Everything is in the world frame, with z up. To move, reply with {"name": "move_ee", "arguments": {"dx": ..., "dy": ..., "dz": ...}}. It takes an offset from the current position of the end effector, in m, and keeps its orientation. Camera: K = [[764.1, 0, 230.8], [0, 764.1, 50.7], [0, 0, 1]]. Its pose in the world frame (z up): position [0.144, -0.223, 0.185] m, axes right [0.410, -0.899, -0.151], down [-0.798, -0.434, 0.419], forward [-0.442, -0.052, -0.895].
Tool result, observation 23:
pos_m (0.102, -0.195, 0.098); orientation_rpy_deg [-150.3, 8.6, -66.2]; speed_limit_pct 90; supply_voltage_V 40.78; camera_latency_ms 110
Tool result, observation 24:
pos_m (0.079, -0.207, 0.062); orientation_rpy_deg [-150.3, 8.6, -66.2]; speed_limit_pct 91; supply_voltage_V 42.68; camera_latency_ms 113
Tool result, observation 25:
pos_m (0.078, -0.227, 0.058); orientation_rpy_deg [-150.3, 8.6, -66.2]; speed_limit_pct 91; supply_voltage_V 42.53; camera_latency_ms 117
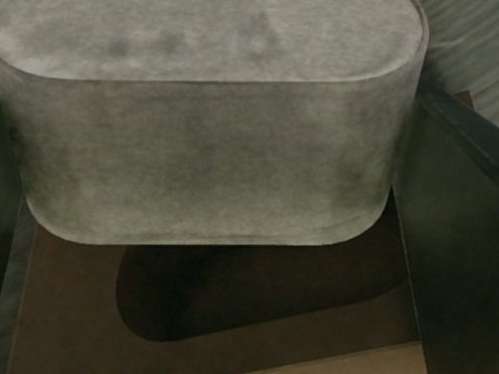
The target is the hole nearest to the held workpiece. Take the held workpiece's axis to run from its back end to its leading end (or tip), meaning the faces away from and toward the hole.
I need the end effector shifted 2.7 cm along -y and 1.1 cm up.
{"name": "move_ee", "arguments": {"dx": 0.000, "dy": -0.027, "dz": 0.011}}

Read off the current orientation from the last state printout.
[-150.3, 8.6, -66.2]

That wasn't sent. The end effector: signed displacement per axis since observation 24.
(-0.001, -0.020, -0.004)

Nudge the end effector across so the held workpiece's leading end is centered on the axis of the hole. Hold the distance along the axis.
{"name": "move_ee", "arguments": {"dx": 0.000, "dy": -0.001, "dz": 0.001}}
